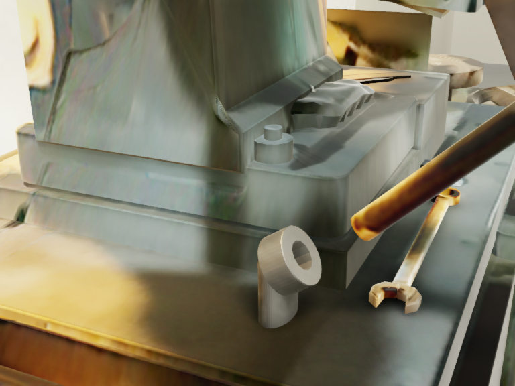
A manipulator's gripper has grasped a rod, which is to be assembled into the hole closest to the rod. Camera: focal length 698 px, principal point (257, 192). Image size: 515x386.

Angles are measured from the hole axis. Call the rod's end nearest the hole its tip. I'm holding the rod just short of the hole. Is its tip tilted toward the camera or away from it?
Away from the camera.
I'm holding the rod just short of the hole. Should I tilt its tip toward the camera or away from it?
Toward the camera.
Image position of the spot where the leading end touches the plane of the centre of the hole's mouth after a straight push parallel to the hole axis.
(301, 254)
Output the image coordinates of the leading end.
(361, 228)
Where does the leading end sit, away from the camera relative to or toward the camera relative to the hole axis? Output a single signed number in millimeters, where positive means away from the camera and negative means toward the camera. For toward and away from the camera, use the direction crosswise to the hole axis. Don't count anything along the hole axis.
-0.4
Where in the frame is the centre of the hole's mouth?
(302, 255)
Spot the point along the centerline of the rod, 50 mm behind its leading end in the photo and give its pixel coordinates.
(453, 164)
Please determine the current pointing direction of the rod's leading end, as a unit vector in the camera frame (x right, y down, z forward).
[-0.65, 0.53, 0.54]
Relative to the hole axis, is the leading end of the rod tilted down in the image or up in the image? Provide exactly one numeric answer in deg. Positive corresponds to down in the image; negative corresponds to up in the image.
10
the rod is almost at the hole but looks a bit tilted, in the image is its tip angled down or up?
its tip is angled down.
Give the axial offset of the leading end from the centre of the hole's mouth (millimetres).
33.2 mm
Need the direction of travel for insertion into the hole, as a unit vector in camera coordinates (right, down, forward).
[-0.75, 0.39, 0.53]
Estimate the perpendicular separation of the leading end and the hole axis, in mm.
0.6 mm
